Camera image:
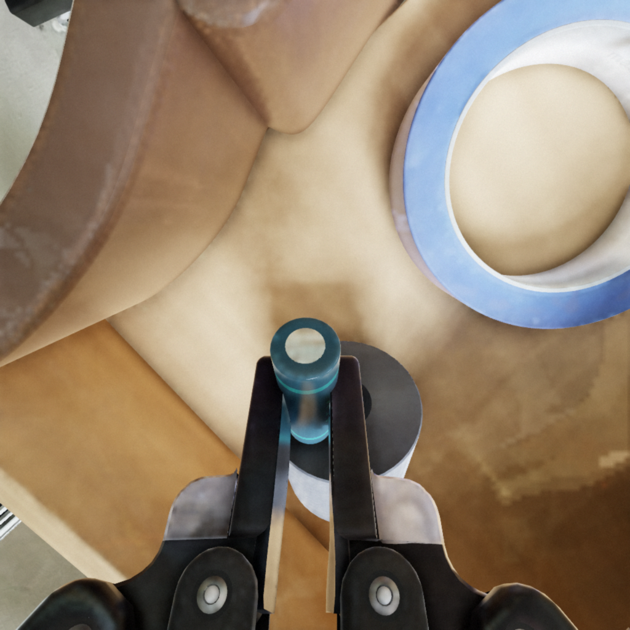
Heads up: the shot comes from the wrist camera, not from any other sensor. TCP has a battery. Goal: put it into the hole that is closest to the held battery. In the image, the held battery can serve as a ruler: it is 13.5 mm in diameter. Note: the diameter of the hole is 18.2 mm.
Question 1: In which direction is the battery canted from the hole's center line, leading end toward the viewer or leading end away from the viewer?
away
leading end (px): (310, 422)

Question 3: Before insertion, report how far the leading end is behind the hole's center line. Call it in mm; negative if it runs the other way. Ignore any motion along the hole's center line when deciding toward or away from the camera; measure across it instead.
-6.6

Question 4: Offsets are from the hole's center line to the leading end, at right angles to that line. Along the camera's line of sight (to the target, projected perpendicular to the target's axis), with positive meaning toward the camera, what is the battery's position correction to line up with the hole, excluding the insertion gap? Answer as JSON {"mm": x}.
{"mm": -6.6}
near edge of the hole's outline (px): (346, 429)
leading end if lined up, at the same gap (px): (343, 399)
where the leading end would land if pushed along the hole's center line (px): (310, 424)
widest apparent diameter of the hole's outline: 57 px
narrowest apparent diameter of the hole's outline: 52 px
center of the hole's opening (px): (343, 401)
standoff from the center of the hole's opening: 1.5 mm
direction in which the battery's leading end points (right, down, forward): [0.01, 0.54, 0.84]

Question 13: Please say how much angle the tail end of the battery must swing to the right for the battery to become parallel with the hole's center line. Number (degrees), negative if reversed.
-3

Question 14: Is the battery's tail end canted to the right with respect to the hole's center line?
yes
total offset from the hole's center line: 12.7 mm
